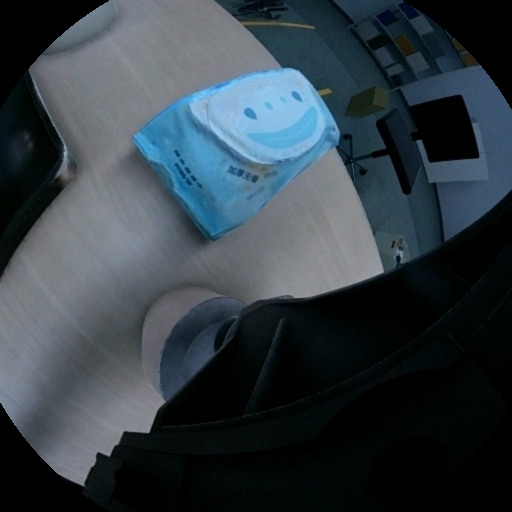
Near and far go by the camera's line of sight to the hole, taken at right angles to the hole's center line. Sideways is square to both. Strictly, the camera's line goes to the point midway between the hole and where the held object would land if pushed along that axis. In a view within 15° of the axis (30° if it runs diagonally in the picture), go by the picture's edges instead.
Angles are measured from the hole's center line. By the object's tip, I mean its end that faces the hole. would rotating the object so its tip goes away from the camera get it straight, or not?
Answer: yes
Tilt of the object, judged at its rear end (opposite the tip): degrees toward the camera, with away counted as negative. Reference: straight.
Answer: -6°
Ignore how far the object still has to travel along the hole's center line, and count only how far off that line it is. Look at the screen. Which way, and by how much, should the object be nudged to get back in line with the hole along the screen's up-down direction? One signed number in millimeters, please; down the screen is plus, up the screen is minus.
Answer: +18.3 mm
